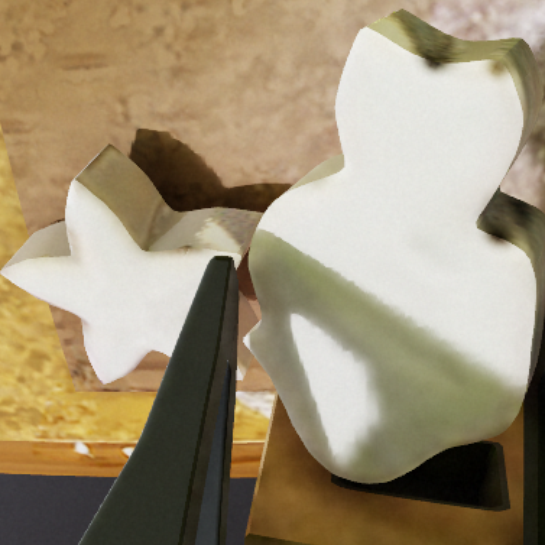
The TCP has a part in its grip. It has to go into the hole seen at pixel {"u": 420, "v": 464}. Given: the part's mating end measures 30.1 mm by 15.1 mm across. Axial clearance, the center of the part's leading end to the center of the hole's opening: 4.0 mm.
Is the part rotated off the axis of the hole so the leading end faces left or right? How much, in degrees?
Left, 0.8 degrees

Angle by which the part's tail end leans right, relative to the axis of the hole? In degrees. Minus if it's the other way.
0.8

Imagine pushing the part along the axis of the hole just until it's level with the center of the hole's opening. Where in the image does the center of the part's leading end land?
(348, 467)

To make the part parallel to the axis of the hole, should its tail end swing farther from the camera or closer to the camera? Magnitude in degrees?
Farther, 1.4 degrees

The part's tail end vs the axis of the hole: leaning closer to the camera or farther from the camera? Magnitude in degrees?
Closer, 1.4 degrees

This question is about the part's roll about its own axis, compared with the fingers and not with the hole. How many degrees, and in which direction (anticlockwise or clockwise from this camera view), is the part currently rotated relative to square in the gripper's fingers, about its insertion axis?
26.0°, clockwise

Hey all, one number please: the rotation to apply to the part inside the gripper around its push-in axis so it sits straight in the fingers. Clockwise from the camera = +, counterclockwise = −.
-26.0°

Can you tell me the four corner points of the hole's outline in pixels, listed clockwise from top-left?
(341, 419), (497, 445), (503, 509), (334, 483)

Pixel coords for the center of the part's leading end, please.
(352, 453)

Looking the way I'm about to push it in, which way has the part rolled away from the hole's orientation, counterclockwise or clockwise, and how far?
Clockwise, 21.0°.

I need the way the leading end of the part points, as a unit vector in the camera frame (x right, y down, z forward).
[-0.22, 0.81, 0.55]

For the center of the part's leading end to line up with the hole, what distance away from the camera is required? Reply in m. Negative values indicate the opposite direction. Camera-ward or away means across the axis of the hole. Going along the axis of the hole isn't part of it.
0.0062

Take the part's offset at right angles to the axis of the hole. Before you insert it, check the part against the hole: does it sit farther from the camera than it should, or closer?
Closer

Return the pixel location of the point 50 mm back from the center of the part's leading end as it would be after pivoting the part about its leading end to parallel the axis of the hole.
(406, 226)

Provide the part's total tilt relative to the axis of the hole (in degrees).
1.6 degrees
